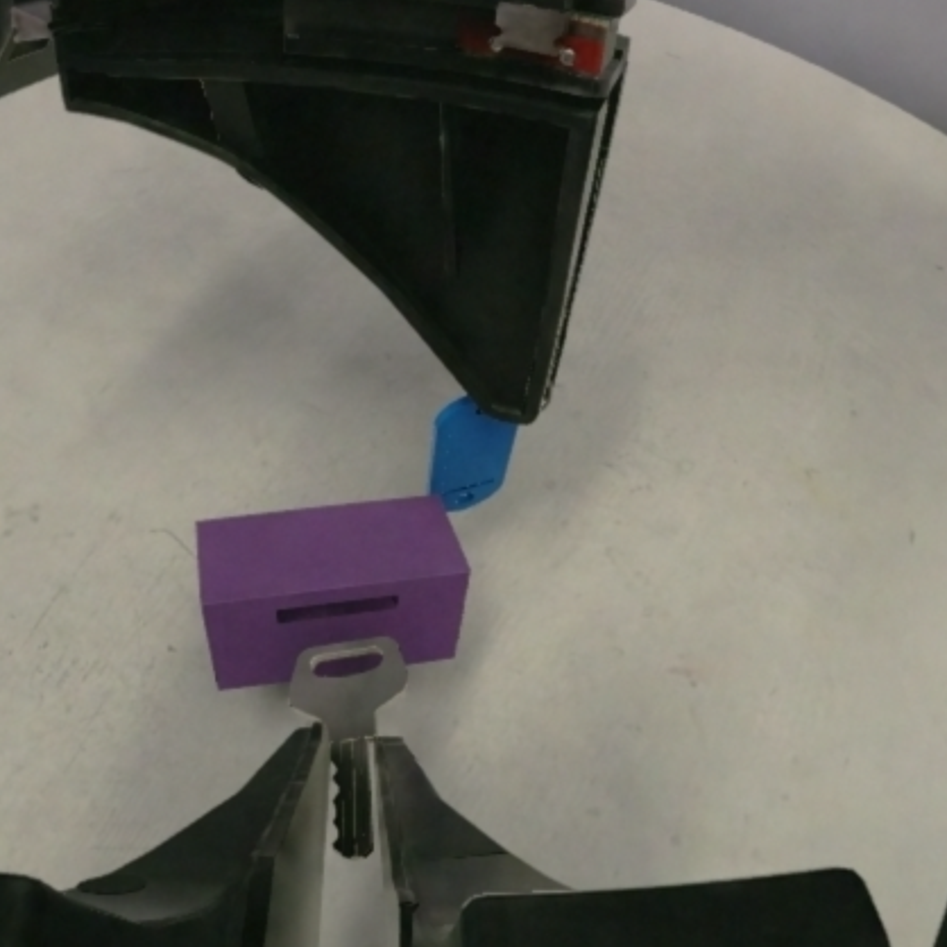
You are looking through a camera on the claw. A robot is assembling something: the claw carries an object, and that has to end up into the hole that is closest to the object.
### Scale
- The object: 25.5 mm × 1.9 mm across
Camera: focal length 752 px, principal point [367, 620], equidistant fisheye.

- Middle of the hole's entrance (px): [337, 609]

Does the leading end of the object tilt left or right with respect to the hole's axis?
Right

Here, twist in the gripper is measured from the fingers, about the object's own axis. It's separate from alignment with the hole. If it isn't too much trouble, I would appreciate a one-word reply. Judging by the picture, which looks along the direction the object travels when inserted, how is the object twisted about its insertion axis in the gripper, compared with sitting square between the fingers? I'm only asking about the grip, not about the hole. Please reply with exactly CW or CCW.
CCW

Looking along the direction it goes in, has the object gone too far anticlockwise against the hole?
Yes

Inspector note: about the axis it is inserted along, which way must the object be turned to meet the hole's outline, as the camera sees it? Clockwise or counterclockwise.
clockwise

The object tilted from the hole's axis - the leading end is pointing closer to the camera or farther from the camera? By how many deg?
2° farther
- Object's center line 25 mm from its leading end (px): [349, 741]
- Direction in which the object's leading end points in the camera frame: [-0.03, -0.74, 0.68]
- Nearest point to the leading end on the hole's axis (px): [347, 650]
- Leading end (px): [347, 644]

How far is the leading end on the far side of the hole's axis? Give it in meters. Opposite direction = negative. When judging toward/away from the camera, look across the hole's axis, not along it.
-0.0020

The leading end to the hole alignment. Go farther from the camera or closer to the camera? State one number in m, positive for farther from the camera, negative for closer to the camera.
0.0020
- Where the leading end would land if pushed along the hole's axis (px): [337, 603]
